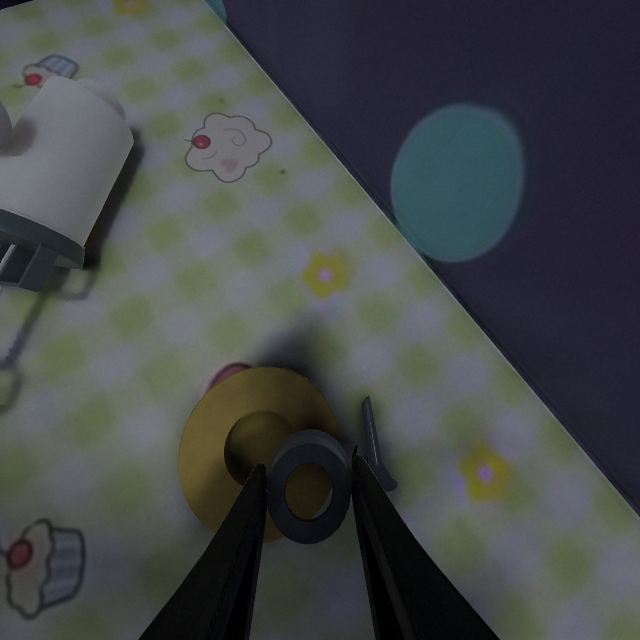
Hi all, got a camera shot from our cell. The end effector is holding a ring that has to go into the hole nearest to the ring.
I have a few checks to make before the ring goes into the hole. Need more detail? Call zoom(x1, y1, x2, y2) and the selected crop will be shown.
zoom(200, 290, 510, 600)
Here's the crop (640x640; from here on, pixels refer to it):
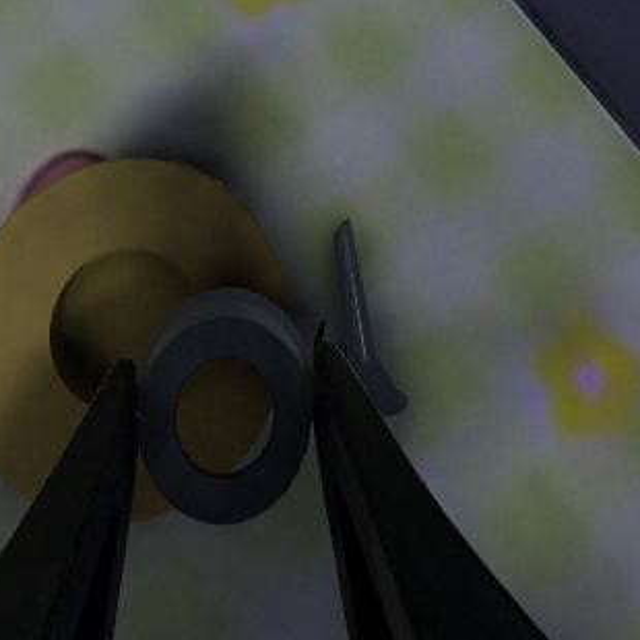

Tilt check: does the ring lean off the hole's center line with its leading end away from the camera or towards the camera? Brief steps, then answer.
If it were straight, the ring would be seen about 23° from end-on
It's seen about 17° from end-on
Its tail end leans 23 - 17 = 6° towards the camera, so its leading end points away from the camera
Answer: away

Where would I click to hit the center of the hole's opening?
(125, 326)

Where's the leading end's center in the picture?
(225, 384)

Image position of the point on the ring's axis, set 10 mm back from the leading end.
(225, 403)

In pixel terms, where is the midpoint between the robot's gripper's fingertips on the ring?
(226, 371)

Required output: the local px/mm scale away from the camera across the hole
4.5

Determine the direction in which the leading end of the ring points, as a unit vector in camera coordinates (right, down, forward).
[-0.04, 0.32, 0.95]

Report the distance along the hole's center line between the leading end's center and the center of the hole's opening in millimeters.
20.6 mm

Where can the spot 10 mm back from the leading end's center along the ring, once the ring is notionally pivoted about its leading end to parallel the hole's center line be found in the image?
(226, 409)

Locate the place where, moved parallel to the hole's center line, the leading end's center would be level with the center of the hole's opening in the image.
(225, 345)

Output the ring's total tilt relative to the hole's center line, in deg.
6
